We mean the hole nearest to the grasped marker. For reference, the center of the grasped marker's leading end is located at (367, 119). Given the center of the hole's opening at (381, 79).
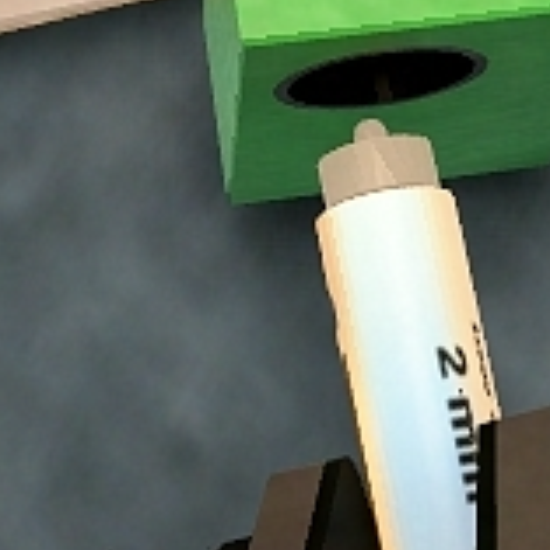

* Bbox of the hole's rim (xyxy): [287, 50, 474, 106]
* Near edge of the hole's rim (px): (378, 54)
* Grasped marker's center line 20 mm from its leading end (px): (407, 321)
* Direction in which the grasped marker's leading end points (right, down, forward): [-0.21, -0.93, 0.29]
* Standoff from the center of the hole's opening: 3.7 mm
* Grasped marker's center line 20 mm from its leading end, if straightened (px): (398, 326)
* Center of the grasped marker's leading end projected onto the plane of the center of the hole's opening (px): (362, 83)

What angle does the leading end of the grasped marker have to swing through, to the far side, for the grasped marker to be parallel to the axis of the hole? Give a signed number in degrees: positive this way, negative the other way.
-3.7

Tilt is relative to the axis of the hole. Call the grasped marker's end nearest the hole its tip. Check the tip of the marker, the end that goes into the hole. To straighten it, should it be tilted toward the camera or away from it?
Toward the camera

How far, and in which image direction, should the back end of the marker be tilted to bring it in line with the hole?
2.7° to the left

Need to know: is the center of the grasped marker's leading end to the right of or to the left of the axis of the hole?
Left
